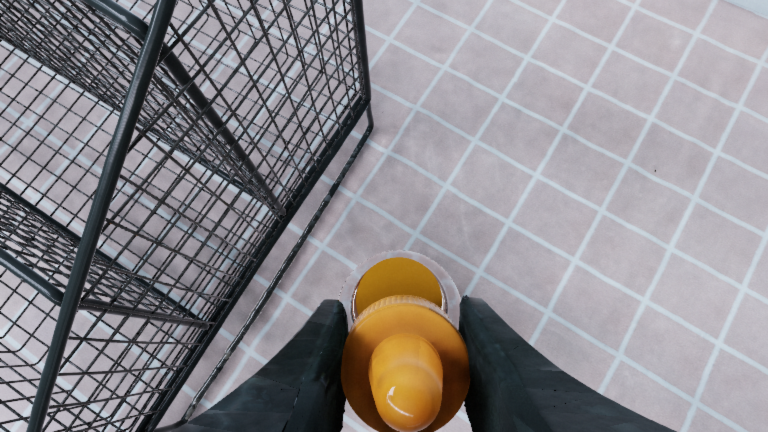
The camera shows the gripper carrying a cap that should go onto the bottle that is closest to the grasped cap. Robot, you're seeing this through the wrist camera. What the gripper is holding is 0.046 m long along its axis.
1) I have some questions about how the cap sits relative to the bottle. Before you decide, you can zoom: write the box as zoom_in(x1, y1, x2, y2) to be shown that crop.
zoom_in(280, 162, 550, 432)
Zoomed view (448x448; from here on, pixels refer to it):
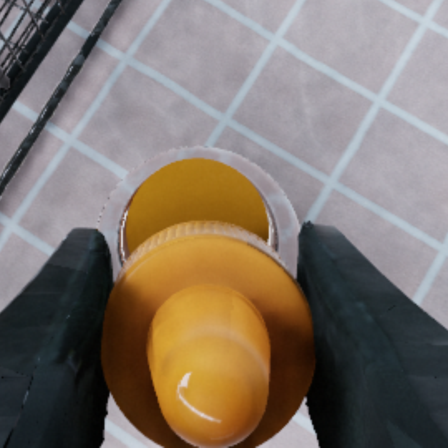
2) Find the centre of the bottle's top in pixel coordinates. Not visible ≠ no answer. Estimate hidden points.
(197, 228)
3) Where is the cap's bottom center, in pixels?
(205, 319)
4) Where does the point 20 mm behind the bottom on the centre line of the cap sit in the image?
(207, 346)
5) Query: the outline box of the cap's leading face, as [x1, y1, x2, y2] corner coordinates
[108, 220, 303, 421]
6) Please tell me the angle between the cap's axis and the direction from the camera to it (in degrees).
10 degrees
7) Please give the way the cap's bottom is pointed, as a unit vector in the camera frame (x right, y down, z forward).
[0.03, 0.13, 0.99]
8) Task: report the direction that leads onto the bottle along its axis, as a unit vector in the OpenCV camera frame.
[0.04, 0.27, 0.96]
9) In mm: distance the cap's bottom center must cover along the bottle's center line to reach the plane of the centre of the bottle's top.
Can't tell exactly from nearly end-on: probably 0 to 13 mm. A look from the side would settle it.
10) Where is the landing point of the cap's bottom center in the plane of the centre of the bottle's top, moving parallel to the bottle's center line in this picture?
(204, 318)
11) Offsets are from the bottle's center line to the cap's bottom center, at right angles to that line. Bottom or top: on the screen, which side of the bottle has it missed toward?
bottom
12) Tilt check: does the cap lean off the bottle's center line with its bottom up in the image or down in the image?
Up
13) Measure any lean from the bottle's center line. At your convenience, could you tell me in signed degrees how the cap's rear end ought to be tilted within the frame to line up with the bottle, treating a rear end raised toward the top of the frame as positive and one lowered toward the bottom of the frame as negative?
+8°
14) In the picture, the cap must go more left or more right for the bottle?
More left
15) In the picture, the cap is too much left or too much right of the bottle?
Too much right
